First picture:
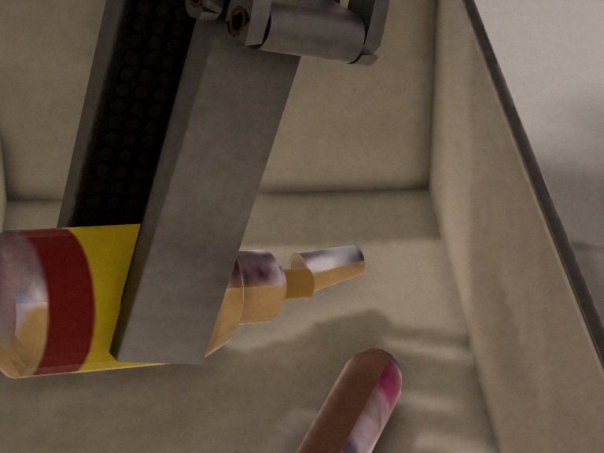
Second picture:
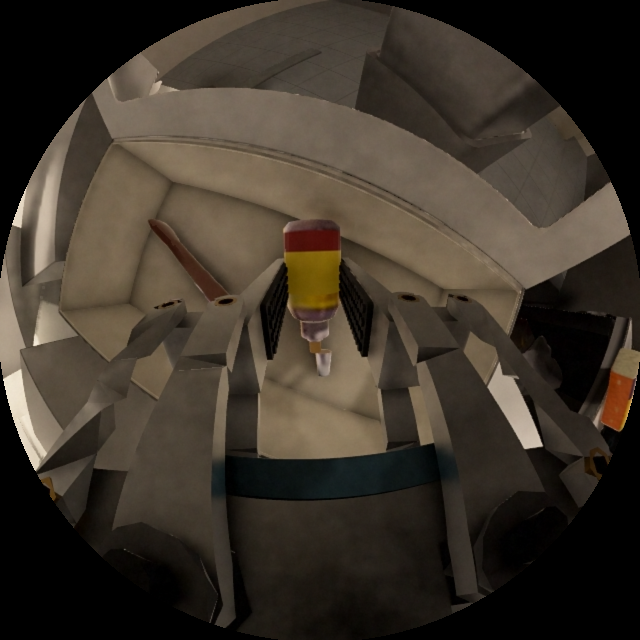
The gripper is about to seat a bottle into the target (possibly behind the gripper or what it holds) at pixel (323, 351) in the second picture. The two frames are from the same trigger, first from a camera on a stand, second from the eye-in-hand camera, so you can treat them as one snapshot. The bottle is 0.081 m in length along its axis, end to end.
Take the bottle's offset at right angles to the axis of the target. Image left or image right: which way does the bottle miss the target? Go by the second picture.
Image left
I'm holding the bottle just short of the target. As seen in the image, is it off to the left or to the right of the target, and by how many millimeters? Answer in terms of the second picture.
To the left, 5.1 mm
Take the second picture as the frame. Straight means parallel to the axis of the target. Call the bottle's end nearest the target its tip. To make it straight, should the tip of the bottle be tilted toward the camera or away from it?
The tip should be tilted 10° toward the camera.
